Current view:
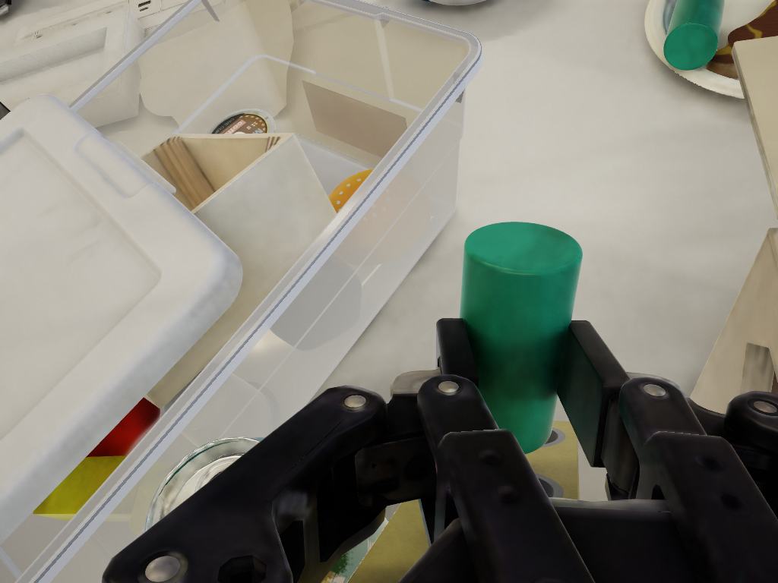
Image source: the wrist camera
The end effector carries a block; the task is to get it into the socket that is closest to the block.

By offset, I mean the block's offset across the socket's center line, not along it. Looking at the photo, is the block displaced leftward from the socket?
No
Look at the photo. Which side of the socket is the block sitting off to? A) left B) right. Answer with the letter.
B
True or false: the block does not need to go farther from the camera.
True
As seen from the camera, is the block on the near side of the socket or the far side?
far
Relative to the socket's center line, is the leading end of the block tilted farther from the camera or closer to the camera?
farther
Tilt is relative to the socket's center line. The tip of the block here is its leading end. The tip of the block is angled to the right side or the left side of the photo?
It is angled to the left side.
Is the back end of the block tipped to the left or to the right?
right
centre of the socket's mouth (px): [500, 488]
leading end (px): [501, 422]
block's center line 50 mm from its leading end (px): [518, 277]
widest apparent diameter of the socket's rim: 104 px
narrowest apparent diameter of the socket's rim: 38 px
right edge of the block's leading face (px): [551, 426]
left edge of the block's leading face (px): [452, 417]
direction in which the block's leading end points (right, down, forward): [0.01, 0.86, 0.51]
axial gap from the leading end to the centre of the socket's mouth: 18.5 mm
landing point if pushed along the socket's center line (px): [503, 482]
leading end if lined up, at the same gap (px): [499, 426]
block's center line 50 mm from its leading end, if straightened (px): [498, 256]
